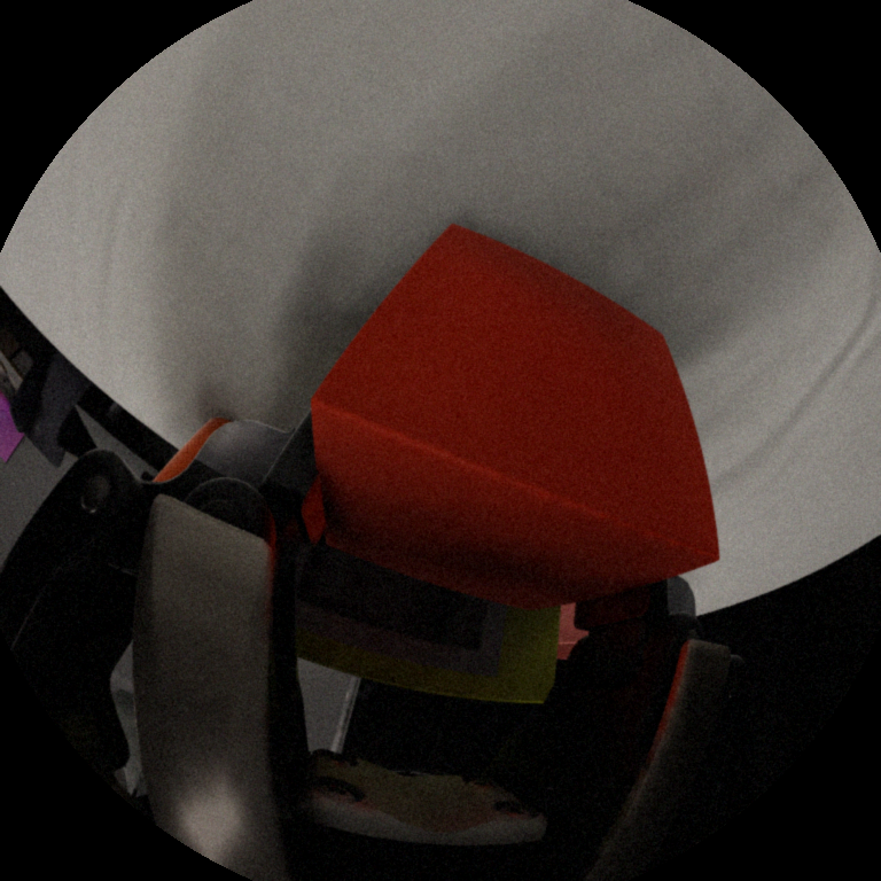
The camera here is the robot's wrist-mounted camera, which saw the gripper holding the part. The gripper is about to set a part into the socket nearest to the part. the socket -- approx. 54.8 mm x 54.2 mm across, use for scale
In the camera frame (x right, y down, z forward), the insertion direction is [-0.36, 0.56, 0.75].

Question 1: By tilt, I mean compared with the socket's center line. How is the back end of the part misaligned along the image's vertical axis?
Tilted down

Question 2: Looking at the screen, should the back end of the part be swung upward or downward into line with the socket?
upward

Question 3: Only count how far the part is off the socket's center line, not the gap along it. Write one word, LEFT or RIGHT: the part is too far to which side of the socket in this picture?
RIGHT

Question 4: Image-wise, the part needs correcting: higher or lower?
Lower

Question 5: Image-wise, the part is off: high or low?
High

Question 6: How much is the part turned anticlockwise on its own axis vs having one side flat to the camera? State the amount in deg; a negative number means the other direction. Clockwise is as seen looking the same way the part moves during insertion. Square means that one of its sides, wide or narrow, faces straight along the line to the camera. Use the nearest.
22.5

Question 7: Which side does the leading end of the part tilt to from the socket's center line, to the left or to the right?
Right

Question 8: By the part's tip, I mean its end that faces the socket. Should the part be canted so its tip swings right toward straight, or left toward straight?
Left

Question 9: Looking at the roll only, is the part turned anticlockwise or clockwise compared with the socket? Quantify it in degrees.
Clockwise, 2.2°

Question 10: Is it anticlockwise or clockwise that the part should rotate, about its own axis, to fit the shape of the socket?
Anticlockwise

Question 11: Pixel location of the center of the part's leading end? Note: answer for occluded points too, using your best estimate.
[459, 490]

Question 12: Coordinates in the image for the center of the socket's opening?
[409, 539]

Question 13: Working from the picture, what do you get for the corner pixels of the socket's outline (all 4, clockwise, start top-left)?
[352, 434], [501, 494], [479, 651], [283, 593]

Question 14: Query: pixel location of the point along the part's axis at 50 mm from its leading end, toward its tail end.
[564, 362]

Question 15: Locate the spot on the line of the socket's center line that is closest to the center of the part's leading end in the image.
[427, 519]

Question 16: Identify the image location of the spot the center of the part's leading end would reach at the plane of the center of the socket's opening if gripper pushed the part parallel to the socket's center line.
[438, 512]
